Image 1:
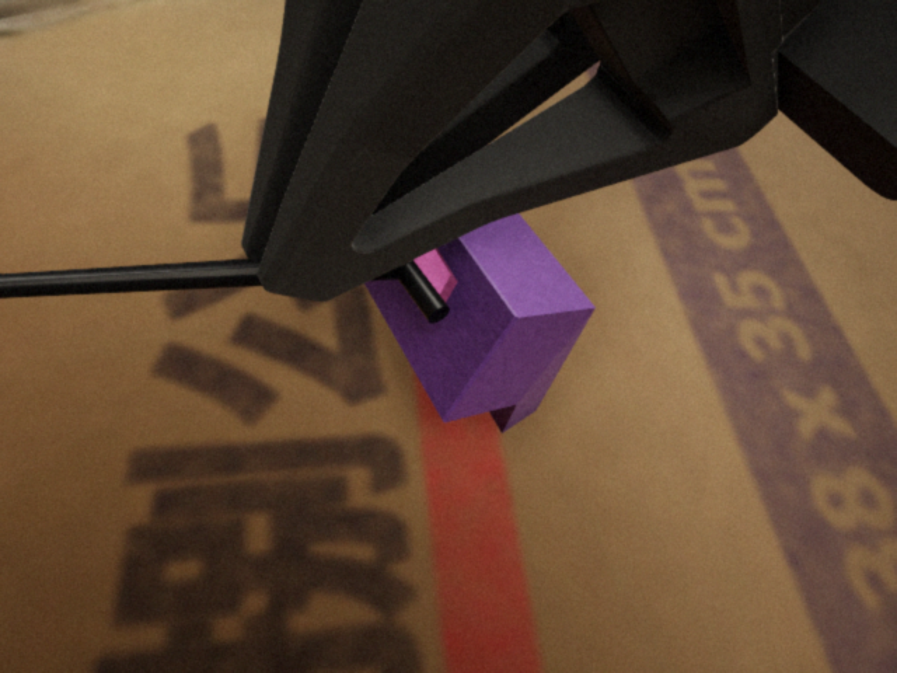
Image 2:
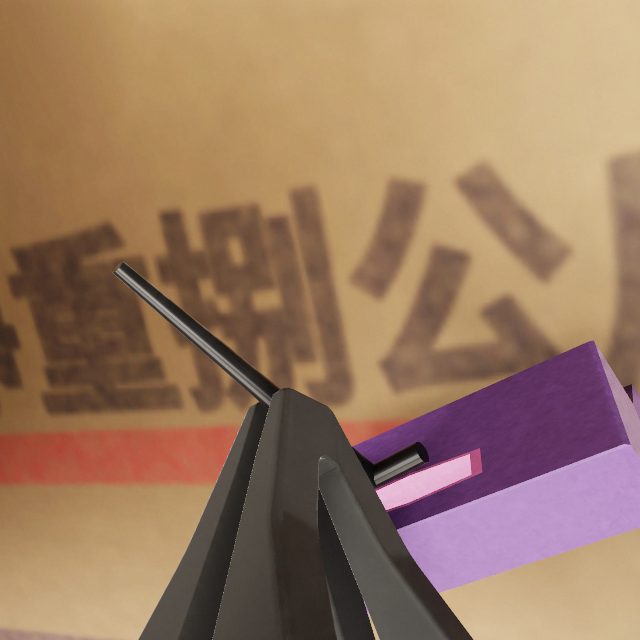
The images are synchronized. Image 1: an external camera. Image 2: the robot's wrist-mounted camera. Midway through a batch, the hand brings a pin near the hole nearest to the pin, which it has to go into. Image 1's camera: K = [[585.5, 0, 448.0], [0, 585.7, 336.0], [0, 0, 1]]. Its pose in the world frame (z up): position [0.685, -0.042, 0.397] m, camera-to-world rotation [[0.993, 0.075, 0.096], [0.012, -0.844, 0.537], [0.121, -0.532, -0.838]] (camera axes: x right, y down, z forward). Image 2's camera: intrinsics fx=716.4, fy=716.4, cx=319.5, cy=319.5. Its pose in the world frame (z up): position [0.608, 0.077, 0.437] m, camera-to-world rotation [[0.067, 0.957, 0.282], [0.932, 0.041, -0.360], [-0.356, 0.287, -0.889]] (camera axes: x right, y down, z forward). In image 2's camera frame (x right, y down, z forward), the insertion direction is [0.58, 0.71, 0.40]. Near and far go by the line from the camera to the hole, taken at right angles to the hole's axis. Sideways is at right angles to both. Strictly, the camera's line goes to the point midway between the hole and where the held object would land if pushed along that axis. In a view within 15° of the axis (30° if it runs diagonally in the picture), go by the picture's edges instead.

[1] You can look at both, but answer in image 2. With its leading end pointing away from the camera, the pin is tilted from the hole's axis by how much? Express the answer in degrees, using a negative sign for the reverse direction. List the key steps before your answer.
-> If it were straight, the pin would be seen about 54° from end-on
It's seen about 53° from end-on
Its rear end leans 54 - 53 = 1° toward the camera, so its leading end points away from the camera
=> 1

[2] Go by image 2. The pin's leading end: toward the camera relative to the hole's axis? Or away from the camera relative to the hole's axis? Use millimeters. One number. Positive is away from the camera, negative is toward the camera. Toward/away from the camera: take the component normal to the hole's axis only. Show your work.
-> Image 2: leading end at (376, 485), hole at (409, 488)
Image 1: leading end at (410, 263), hole at (411, 235)
Let g be the gap along the axis, d the offset away from image 2's camera, and s the offset to the right in image 2
s ≈ -4.8 mm
In image 2 it looks 5.2 mm out along the axis: 0.79 g + 0.61 d + 0.01 s = 5.2
In image 1 it looks 5.5 mm across the axis (down is positive): 0.98 d - 0.18 s = 5.5
Solving: g = 3.0 mm, d = 4.7 mm
=> 4.7

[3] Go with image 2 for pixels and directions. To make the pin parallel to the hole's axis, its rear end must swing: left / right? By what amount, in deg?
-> Right, 7°
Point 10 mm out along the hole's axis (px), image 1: (370, 236)
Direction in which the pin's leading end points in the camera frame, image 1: [0.71, -0.13, 0.69]
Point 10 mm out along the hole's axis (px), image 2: (383, 459)
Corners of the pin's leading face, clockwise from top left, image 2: (328, 501), (428, 450), (429, 466), (327, 517)
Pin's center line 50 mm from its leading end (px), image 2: (210, 344)
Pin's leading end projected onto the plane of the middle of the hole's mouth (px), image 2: (383, 493)
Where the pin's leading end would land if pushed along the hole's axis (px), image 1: (422, 263)

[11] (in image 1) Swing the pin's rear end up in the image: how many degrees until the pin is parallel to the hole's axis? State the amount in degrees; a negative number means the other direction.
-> 0

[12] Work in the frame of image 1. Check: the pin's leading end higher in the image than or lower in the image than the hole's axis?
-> Lower
